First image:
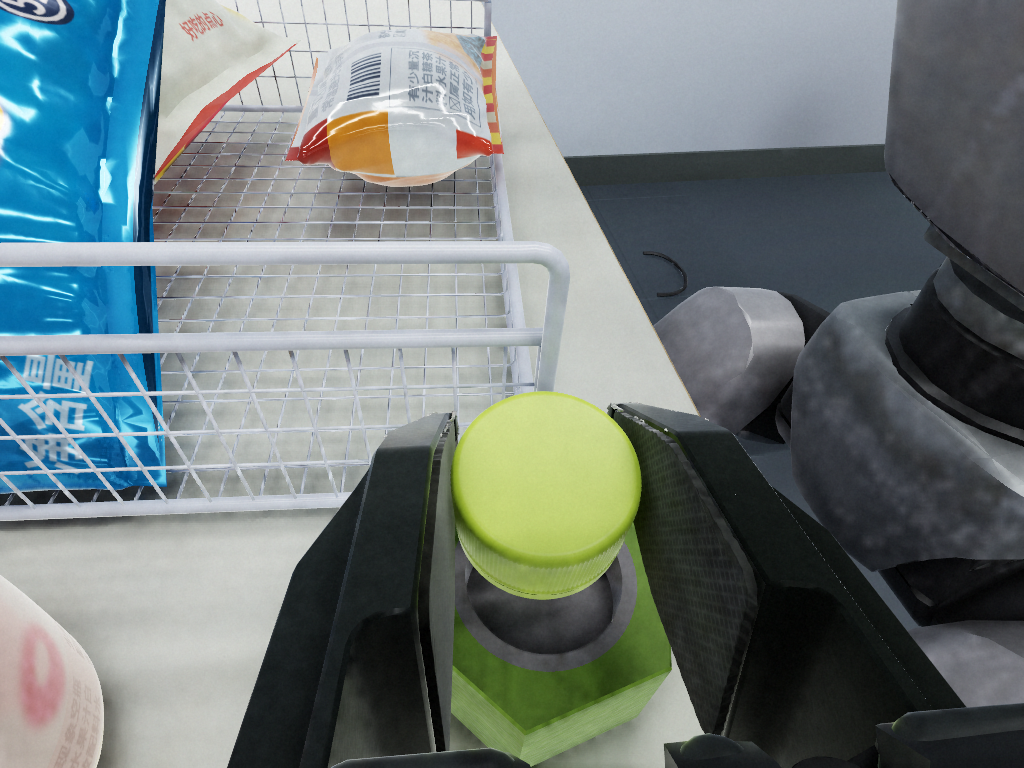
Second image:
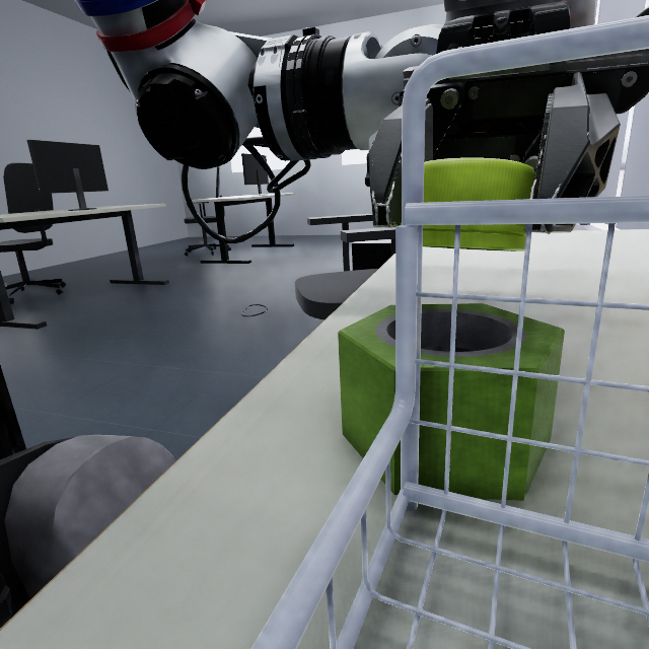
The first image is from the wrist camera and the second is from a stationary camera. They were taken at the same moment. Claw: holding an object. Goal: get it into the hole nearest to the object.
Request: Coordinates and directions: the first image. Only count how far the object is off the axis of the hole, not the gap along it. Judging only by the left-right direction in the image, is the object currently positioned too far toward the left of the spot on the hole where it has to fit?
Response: Yes
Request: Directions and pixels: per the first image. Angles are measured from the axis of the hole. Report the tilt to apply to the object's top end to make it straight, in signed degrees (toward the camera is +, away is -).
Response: -10.0°
